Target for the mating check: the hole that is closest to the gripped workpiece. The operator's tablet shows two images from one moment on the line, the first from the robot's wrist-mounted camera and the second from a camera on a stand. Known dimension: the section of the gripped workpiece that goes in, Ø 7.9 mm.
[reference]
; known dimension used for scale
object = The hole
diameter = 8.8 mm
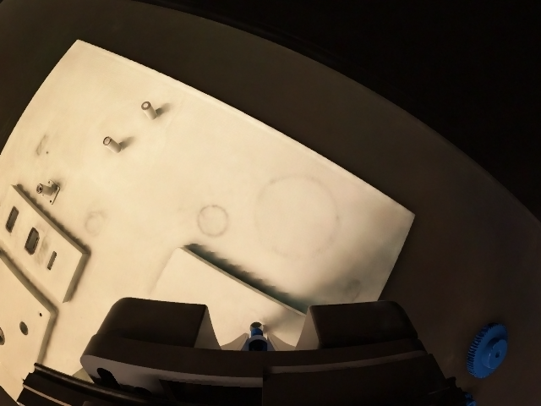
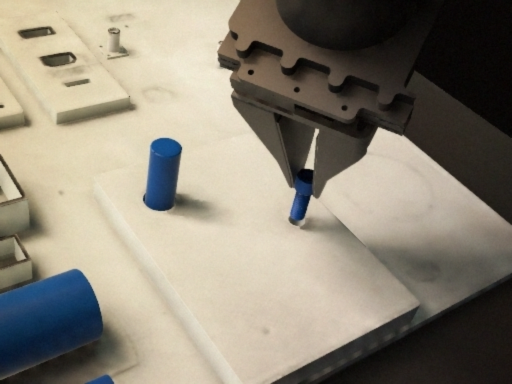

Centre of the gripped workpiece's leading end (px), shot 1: (256, 333)
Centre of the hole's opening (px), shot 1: (256, 328)
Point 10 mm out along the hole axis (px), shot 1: (257, 332)
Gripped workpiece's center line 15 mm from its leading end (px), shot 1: (257, 341)
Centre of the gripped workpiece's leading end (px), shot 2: (297, 215)
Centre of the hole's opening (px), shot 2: (296, 220)
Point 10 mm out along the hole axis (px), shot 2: (300, 206)
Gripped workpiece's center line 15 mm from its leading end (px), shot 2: (303, 194)
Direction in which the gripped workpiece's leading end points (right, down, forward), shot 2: [-0.17, 0.74, 0.66]
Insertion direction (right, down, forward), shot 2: [-0.18, 0.74, 0.65]
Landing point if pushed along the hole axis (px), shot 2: (295, 222)
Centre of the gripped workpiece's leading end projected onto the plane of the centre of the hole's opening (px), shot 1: (256, 330)
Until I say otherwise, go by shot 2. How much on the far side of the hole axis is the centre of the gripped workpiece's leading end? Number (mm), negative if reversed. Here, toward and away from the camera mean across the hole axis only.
-2.0
